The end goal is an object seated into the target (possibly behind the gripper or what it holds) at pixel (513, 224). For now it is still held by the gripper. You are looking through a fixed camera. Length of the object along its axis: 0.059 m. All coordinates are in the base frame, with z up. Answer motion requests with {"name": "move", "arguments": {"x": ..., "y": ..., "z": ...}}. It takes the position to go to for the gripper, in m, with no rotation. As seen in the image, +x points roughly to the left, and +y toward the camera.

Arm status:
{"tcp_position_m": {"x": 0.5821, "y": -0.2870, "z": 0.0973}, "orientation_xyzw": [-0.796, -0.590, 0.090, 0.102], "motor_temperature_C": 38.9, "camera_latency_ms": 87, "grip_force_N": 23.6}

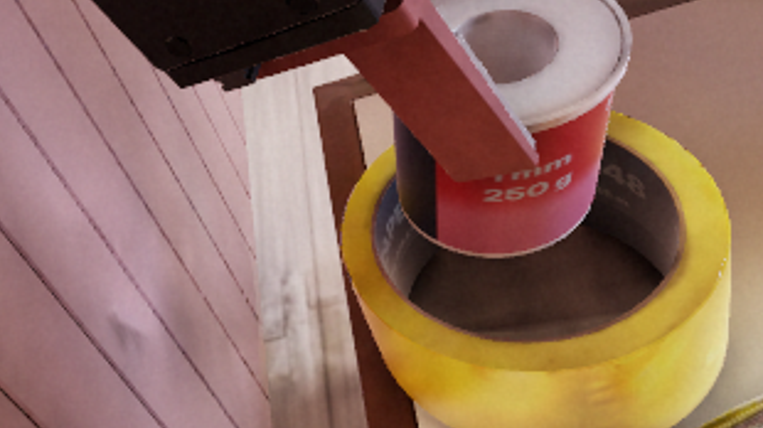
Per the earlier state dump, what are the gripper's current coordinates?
{"x": 0.5821, "y": -0.2870, "z": 0.0973}
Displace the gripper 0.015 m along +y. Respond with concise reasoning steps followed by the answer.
Now at {"x": 0.5821, "y": -0.2870, "z": 0.0973}
Move by {"x": 0.0000, "y": 0.0150, "z": 0.0000}
x: 0.5821 + 0.0000 = 0.5821
y: -0.2870 + 0.0150 = -0.2720
z: 0.0973 + 0.0000 = 0.0973
Final answer: {"name": "move", "arguments": {"x": 0.5821, "y": -0.2720, "z": 0.0973}}
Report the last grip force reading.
23.6 N
